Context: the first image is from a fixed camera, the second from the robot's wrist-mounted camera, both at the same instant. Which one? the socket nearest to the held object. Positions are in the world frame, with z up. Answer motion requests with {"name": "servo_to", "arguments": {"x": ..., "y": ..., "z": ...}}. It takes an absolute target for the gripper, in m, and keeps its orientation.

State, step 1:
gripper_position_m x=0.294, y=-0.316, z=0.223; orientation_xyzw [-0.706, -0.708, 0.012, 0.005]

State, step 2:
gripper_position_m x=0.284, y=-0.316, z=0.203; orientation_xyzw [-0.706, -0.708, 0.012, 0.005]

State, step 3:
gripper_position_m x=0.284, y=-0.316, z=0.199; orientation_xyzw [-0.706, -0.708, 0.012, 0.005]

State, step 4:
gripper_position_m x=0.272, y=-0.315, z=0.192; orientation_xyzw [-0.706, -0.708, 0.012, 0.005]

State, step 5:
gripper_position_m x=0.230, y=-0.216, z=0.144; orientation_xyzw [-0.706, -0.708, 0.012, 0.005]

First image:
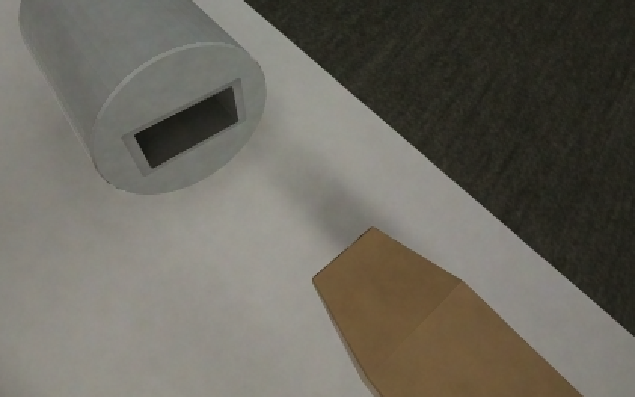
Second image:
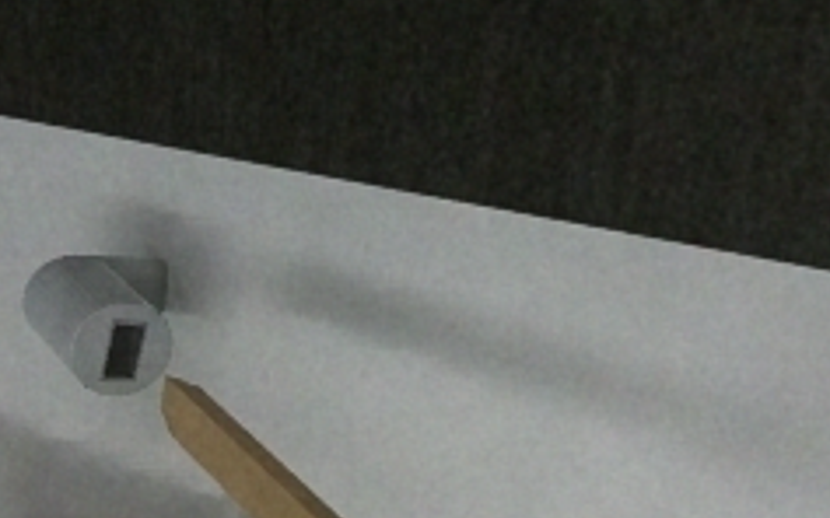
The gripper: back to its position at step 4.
{"name": "servo_to", "arguments": {"x": 0.272, "y": -0.315, "z": 0.192}}

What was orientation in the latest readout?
[-0.706, -0.708, 0.012, 0.005]
